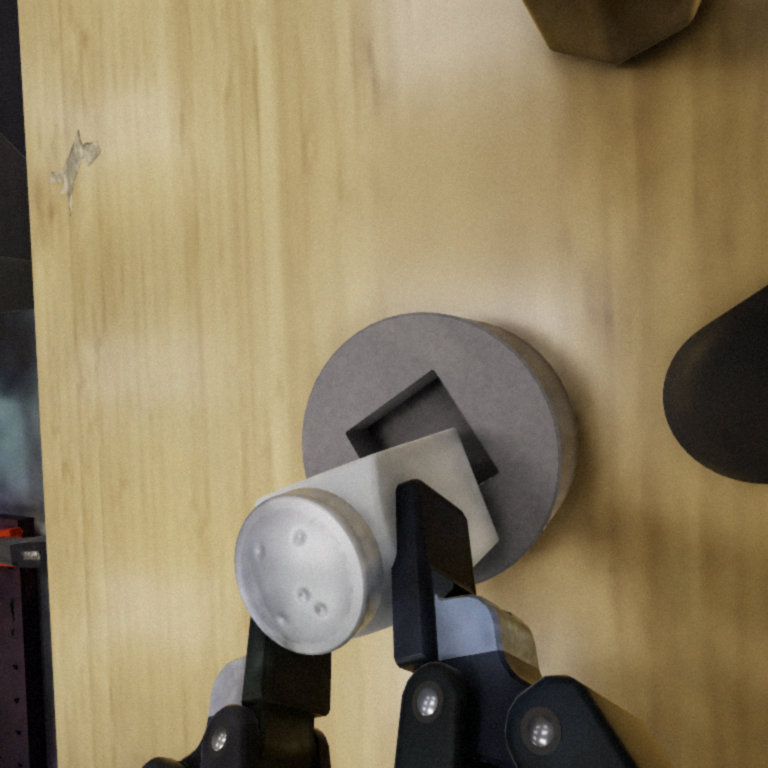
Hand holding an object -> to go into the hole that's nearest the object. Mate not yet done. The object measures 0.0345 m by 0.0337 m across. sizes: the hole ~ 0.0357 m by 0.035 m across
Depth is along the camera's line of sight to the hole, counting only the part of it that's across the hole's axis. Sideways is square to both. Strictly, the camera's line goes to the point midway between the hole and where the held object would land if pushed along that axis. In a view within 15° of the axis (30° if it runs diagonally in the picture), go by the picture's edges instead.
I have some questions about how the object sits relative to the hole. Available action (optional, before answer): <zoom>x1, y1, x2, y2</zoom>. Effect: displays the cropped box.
<zoom>180, 260, 630, 710</zoom>
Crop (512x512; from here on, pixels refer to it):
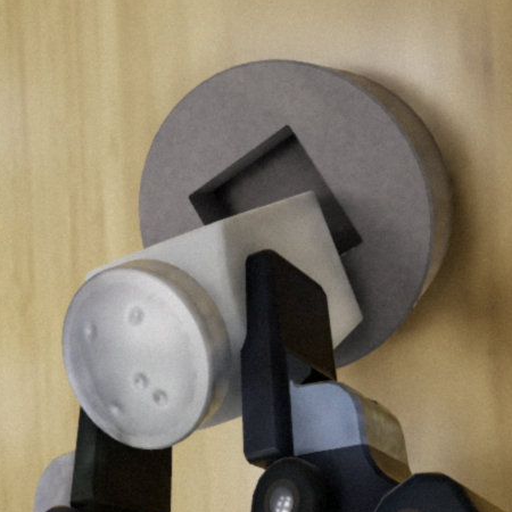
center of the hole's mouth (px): (270, 218)
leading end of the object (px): (279, 273)
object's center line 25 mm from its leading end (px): (236, 298)
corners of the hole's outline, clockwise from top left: (187, 196), (288, 123), (364, 242), (253, 309)
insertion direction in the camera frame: [0.43, -0.04, 0.90]
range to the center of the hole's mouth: 17.4 cm

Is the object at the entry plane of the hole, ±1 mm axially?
yes
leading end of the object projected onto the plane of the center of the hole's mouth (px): (280, 272)
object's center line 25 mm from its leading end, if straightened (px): (238, 297)

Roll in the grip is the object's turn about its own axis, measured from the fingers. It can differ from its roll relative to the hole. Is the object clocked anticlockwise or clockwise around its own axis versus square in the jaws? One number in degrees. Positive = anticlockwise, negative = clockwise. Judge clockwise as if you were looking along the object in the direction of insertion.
-2

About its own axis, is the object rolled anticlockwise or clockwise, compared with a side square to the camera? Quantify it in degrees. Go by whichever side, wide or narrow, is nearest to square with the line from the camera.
10° clockwise

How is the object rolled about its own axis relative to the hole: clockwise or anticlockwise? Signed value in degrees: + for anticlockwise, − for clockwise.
-12

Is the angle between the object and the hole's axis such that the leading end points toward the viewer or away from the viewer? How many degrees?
1° toward

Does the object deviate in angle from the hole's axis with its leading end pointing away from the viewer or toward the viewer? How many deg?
1° toward
